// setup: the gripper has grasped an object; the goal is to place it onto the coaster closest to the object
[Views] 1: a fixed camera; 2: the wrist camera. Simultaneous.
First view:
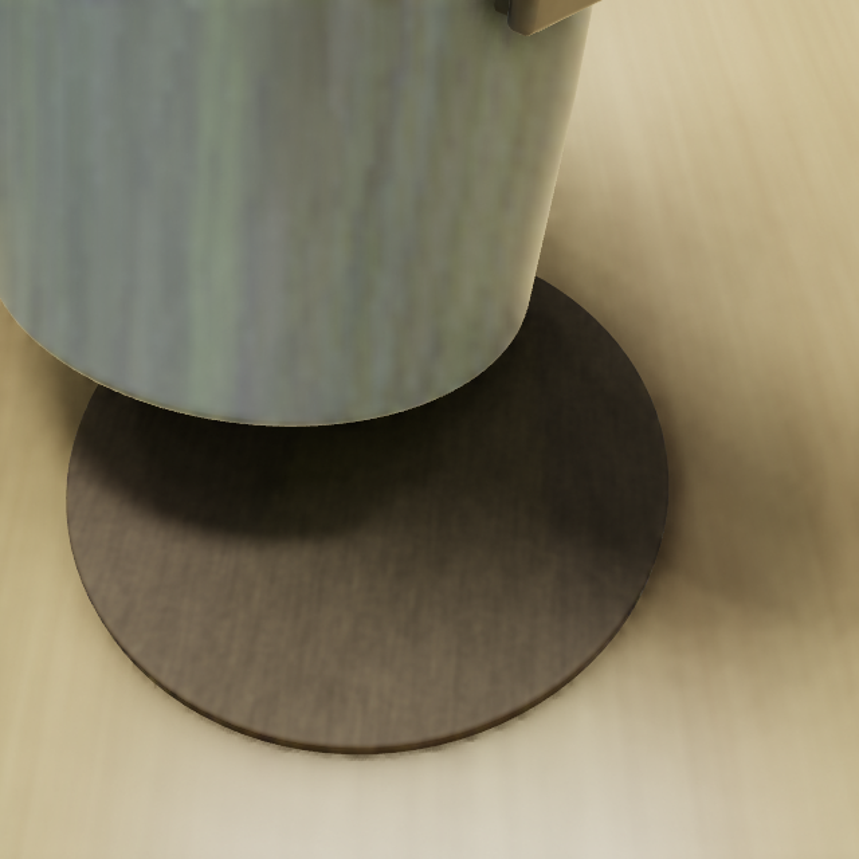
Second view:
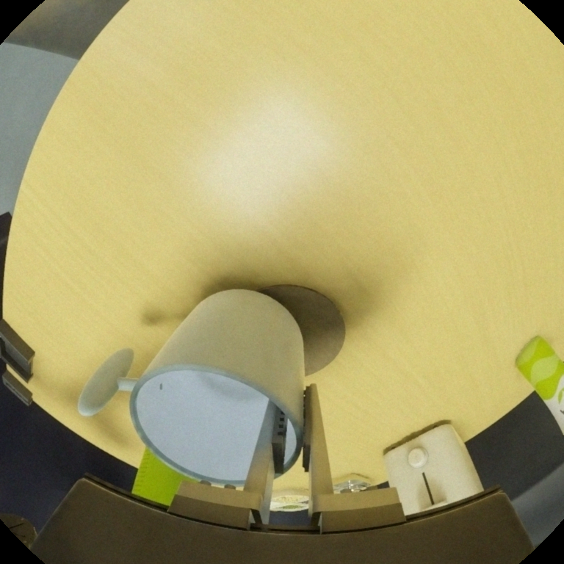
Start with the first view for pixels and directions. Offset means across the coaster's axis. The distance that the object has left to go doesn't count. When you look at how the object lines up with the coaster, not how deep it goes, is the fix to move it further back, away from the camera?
No

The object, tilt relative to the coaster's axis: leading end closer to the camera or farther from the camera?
Closer

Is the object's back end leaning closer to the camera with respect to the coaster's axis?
No

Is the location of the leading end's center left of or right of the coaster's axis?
Left
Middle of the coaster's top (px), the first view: (368, 452)
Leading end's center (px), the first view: (268, 250)
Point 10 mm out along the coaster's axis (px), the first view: (365, 419)
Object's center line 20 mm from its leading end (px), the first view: (277, 145)
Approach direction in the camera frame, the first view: [0.00, 0.56, 0.83]
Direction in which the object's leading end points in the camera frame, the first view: [-0.16, 0.72, 0.67]
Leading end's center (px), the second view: (242, 347)
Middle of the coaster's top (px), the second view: (284, 340)
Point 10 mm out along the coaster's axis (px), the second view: (284, 348)
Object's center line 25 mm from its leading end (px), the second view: (236, 364)
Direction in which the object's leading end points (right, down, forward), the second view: [0.01, -0.21, 0.98]
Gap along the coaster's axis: 19 mm
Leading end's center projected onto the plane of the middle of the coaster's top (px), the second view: (244, 331)
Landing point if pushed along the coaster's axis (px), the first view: (281, 322)
